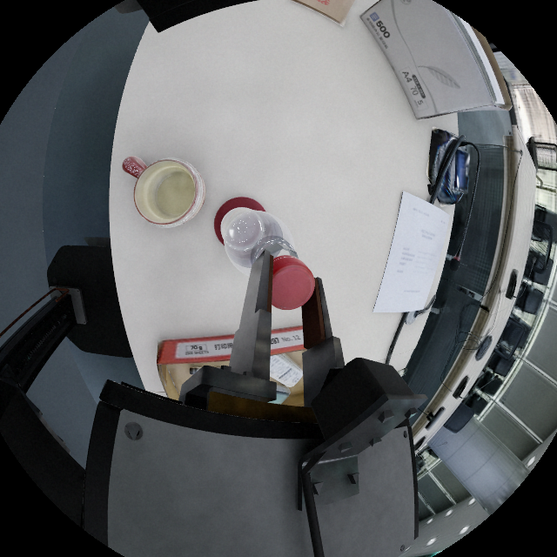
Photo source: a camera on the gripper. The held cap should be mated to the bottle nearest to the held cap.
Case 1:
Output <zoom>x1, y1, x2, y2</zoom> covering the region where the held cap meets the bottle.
<zoom>240, 230, 340, 330</zoom>
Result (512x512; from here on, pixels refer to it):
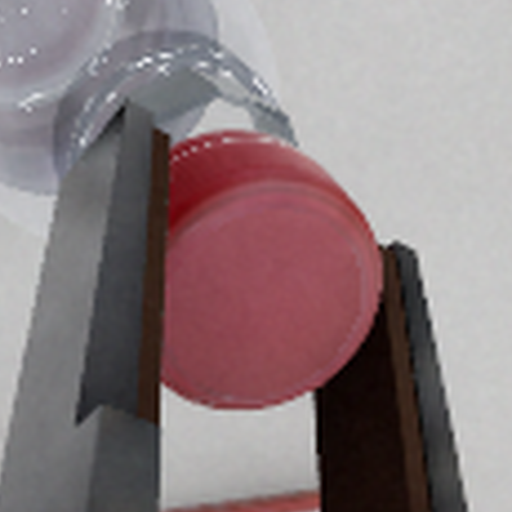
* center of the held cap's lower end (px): [222, 244]
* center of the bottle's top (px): [214, 189]
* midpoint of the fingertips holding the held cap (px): [244, 223]
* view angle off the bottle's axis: 25°
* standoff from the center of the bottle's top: 2.9 mm
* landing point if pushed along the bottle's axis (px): [216, 237]

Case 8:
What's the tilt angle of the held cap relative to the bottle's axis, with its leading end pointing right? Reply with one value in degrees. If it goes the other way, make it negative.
2

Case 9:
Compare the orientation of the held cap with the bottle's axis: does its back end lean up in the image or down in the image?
down

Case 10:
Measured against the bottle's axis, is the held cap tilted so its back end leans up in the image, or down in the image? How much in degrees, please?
down, 3°

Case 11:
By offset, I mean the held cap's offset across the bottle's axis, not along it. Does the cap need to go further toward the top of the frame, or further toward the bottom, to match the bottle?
Further toward the top

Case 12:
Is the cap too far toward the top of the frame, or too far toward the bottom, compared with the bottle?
Too far toward the bottom
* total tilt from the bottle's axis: 4°
